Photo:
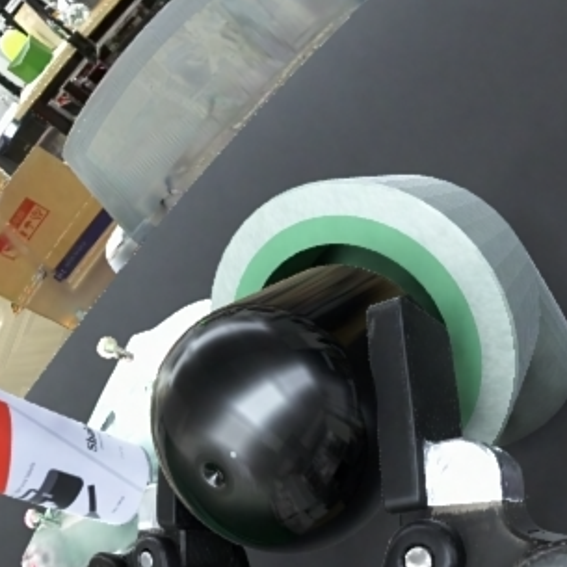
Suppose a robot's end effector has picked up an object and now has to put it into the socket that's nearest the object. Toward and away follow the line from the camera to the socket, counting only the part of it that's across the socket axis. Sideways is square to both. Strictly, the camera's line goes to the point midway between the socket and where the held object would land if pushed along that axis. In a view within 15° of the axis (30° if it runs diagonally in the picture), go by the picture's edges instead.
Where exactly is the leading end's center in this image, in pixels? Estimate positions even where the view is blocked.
(345, 370)
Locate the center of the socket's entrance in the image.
(343, 355)
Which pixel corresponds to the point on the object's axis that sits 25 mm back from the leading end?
(295, 411)
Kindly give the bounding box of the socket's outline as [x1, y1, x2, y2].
[250, 244, 452, 455]
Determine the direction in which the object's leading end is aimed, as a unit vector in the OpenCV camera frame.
[0.49, -0.20, 0.85]
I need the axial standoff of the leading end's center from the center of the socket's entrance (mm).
3
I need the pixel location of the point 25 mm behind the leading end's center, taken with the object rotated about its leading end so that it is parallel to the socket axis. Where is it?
(293, 410)
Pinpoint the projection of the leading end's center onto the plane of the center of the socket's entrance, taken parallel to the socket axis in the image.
(350, 366)
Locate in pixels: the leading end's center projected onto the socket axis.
(338, 359)
